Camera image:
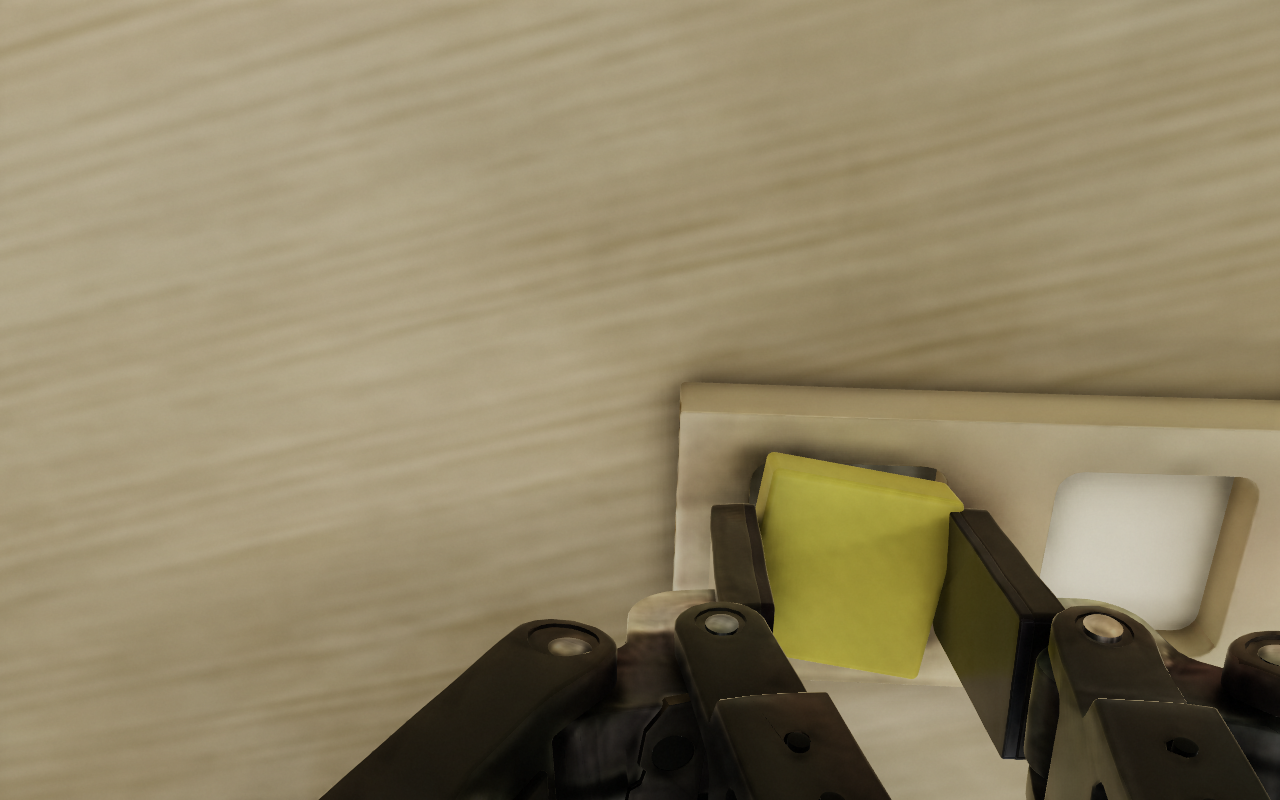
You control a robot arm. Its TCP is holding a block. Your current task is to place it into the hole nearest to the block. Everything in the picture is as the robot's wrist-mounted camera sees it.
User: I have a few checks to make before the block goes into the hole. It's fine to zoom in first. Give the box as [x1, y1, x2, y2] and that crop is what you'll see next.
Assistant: [610, 280, 1080, 750]
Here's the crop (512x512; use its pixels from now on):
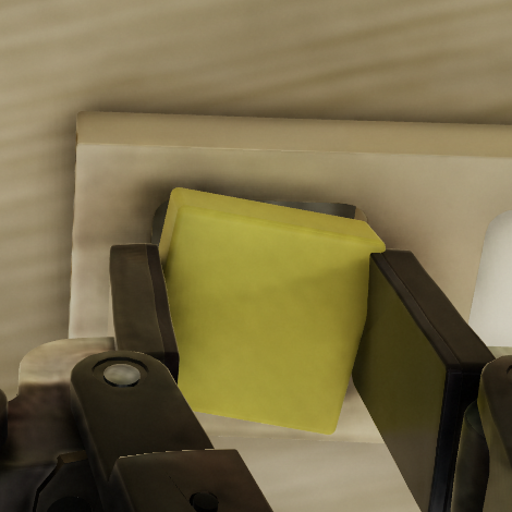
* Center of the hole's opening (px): (251, 302)
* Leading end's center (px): (246, 297)
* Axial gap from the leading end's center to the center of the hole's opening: 6.0 mm
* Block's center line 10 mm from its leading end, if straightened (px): (255, 332)
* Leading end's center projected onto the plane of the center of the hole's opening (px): (242, 277)
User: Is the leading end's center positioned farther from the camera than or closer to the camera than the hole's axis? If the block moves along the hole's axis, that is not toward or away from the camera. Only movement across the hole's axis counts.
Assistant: Closer
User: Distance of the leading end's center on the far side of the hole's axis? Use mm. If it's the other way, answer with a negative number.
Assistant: -4.9
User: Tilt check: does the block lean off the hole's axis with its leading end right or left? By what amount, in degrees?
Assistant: Left, 4°
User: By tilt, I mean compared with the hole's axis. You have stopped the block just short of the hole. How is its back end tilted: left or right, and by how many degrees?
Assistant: Right, 4°
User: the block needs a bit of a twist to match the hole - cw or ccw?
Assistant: ccw
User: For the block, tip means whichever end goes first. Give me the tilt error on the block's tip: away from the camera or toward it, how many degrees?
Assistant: Away from the camera, 8°
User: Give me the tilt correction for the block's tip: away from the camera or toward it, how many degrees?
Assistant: Toward the camera, 8°
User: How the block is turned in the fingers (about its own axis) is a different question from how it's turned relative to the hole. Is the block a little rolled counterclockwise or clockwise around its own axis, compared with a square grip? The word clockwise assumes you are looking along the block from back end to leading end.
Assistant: Clockwise
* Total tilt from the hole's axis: 9°
